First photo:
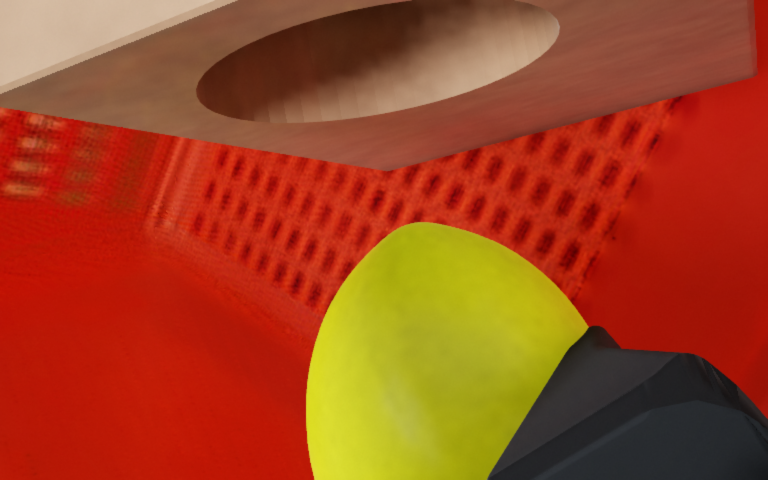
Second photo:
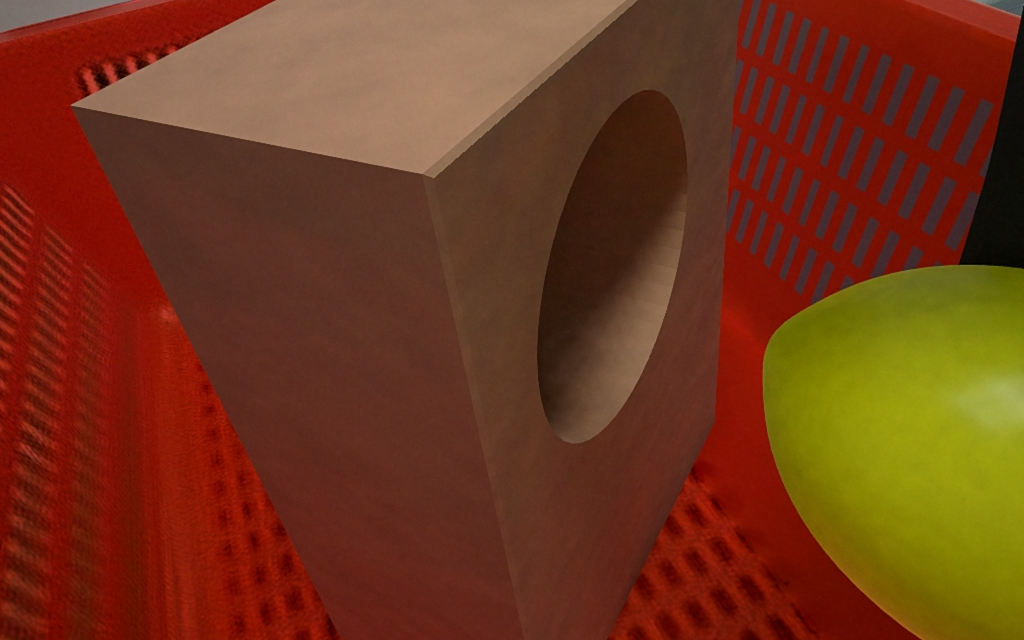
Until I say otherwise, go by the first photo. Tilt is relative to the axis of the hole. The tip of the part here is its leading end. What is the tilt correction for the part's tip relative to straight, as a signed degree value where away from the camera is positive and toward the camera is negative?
+16.9°
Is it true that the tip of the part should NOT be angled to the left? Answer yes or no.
yes
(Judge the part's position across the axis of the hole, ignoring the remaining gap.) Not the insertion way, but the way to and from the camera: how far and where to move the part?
5.0 mm closer to the camera
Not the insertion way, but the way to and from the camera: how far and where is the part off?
5.0 mm too far from the camera
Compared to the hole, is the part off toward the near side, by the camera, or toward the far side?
Toward the far side, 5.0 mm.
